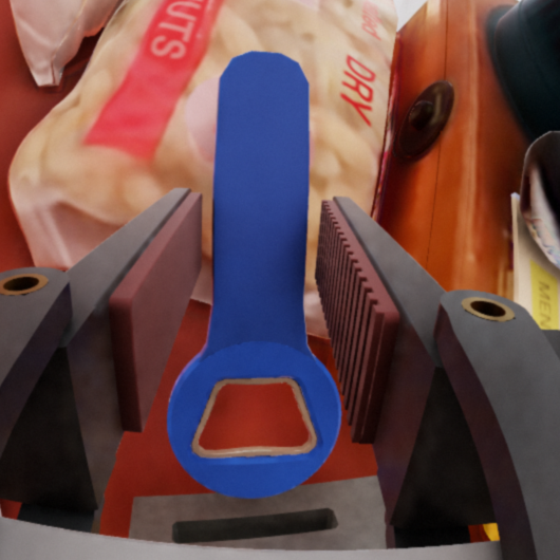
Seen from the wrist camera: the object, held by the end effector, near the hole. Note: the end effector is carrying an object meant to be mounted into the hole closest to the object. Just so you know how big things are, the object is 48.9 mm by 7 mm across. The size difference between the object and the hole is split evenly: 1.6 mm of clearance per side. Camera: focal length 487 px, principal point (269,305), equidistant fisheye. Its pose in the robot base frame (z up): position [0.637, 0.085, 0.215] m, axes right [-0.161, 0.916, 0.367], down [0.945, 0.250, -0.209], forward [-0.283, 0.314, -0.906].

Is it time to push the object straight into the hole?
Not yet. Swing the object's rear end 2° left and 10° to the near side, pivoting on its leading end. Then slide it straight in.
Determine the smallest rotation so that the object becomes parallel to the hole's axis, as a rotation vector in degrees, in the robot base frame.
[0, 8, 5]
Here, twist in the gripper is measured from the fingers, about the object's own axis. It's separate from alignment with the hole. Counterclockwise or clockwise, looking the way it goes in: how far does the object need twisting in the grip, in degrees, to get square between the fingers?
clockwise, 8 degrees
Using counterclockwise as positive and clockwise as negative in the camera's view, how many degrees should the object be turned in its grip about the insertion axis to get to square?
-8°
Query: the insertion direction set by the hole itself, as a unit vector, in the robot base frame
[0.81, 0.34, -0.47]
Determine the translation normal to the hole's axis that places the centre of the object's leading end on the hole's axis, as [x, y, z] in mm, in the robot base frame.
[-0.2, 0.2, -0.1]
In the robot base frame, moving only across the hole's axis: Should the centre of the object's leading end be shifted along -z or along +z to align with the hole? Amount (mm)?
-z, 0.1 mm
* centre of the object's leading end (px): (253,494)
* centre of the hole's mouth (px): (255,526)
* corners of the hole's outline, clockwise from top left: (172,521), (332,507), (339,527), (171,543)
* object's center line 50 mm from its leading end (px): (257,330)
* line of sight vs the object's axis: 59°
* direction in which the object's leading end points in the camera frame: [-0.03, 0.99, 0.14]
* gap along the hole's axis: 13.8 mm
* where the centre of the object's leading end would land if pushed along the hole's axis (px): (254,527)
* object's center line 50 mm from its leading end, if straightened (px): (249,339)
